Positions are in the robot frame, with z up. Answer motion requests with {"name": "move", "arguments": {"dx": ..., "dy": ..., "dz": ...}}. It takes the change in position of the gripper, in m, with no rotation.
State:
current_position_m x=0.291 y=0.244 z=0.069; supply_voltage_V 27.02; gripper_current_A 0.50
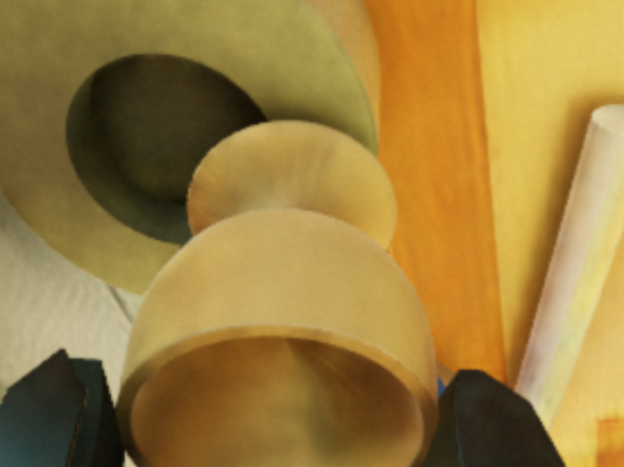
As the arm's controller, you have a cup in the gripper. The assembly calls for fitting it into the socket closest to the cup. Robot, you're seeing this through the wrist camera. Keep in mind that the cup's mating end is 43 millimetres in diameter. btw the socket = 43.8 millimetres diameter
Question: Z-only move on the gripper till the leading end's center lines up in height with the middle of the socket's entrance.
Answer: {"name": "move", "arguments": {"dx": 0.000, "dy": 0.000, "dz": -0.003}}
